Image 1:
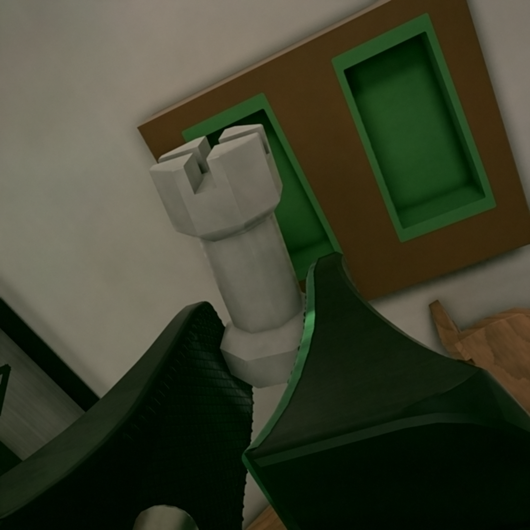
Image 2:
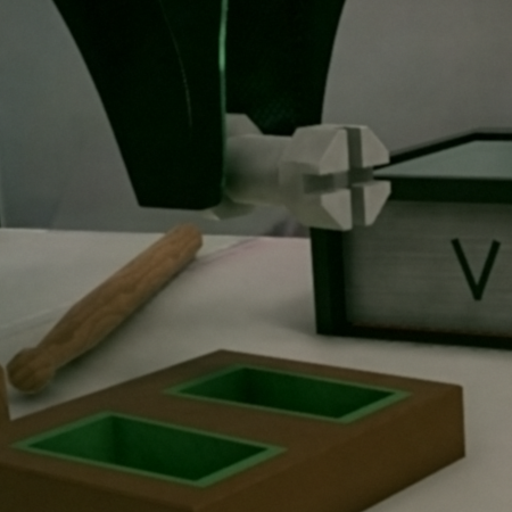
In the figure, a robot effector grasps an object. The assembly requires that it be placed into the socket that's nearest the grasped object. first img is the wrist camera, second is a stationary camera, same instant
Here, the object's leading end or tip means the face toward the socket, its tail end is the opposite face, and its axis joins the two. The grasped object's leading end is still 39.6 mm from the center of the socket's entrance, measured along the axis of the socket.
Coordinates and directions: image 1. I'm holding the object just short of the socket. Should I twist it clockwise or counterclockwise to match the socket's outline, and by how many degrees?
Counterclockwise, 7 degrees.
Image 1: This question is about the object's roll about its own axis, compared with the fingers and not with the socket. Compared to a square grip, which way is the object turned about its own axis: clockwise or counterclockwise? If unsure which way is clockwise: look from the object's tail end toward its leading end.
clockwise
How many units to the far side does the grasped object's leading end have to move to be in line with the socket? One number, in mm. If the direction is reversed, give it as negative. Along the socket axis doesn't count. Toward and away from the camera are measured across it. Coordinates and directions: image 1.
8
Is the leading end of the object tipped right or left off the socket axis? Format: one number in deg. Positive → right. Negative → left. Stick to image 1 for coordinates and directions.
0
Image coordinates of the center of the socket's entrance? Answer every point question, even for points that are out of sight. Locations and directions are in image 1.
(265, 201)
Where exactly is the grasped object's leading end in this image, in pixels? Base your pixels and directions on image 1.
(254, 234)
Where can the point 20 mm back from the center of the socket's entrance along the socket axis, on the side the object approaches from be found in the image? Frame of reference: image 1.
(258, 229)
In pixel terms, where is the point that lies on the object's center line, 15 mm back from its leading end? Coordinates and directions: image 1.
(245, 266)
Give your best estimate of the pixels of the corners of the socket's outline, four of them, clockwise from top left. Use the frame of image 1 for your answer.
(189, 143), (267, 106), (336, 254), (264, 282)
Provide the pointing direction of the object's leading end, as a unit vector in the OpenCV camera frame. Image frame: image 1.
[0.09, -0.45, 0.89]
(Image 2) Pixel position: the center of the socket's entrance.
(286, 391)
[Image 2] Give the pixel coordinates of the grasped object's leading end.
(284, 223)
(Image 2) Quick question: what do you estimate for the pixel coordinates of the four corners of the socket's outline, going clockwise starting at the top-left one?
(175, 392), (244, 367), (399, 391), (334, 420)
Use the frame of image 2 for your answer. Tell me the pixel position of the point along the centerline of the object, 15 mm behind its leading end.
(279, 152)
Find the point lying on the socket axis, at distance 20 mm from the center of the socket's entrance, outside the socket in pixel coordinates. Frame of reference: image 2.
(280, 305)
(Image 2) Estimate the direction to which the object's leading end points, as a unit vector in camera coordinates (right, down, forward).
[0.04, 0.97, 0.25]
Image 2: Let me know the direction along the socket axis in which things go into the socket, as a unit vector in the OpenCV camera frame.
[0.04, 0.97, 0.24]
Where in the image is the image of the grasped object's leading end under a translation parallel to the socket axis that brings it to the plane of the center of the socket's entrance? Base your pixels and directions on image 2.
(296, 400)
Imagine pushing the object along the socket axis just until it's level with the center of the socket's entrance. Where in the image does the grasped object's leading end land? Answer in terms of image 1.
(269, 174)
